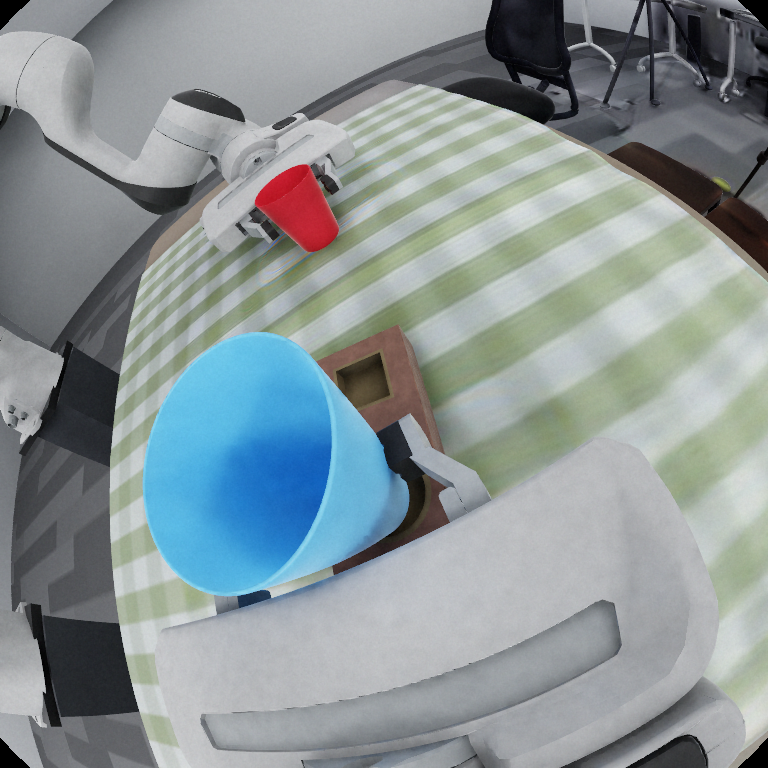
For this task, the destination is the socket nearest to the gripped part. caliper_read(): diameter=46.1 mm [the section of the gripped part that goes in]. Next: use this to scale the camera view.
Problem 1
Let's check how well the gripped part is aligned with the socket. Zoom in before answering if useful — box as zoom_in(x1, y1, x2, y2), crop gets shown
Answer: zoom_in(160, 310, 490, 640)
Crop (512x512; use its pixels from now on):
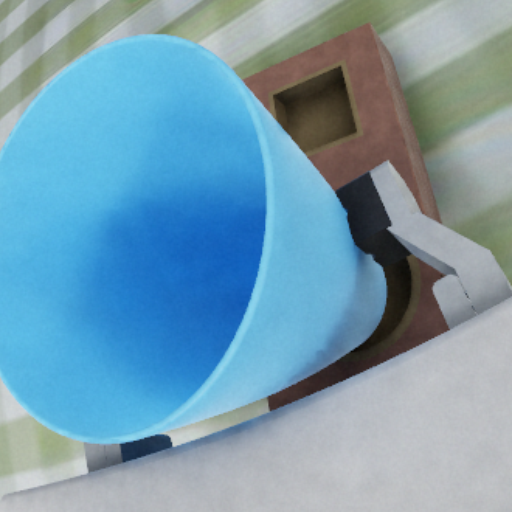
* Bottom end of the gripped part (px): x=328, y=293
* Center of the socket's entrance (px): x=347, y=286
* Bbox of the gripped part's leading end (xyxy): [273, 233, 387, 355]
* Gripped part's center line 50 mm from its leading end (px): x=254, y=275
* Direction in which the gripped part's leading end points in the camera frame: [0.35, 0.38, 0.86]
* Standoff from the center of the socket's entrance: 7 mm
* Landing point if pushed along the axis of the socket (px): x=336, y=296
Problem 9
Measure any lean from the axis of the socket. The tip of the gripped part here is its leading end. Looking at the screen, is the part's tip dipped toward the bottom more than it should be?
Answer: No
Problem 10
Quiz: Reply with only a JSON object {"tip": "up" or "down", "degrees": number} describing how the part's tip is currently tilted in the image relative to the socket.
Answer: {"tip": "up", "degrees": 3}
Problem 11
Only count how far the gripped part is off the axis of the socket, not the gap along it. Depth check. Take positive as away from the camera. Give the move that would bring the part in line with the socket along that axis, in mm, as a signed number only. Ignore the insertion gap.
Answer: -3
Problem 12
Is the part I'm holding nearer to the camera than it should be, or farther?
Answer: It's farther than it should be.
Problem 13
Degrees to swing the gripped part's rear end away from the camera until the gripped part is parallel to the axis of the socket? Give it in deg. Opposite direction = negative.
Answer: 4
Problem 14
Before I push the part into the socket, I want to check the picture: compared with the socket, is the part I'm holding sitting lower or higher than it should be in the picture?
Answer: lower
